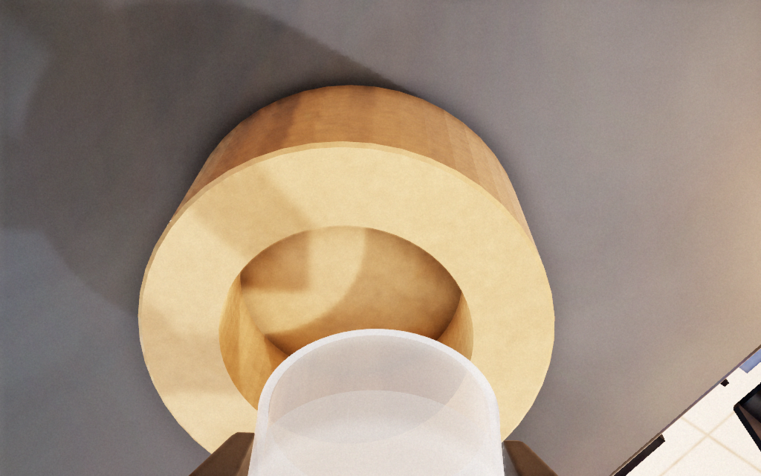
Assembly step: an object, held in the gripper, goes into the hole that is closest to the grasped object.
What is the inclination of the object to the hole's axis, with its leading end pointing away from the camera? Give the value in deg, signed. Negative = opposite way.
-7.6

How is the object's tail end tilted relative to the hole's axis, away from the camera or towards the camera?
away

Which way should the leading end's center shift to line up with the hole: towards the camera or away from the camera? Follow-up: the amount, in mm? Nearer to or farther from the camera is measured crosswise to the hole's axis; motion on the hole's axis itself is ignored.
towards, 7.1 mm

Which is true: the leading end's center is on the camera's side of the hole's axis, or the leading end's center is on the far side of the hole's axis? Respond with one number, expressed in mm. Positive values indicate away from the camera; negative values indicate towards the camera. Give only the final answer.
+7.1
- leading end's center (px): (378, 421)
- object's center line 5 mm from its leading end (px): (377, 446)
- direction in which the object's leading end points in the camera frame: [0.02, -0.54, 0.84]
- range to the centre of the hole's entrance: 12.7 cm
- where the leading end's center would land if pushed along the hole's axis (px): (379, 381)
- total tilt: 7.6°
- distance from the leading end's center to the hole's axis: 9.0 mm
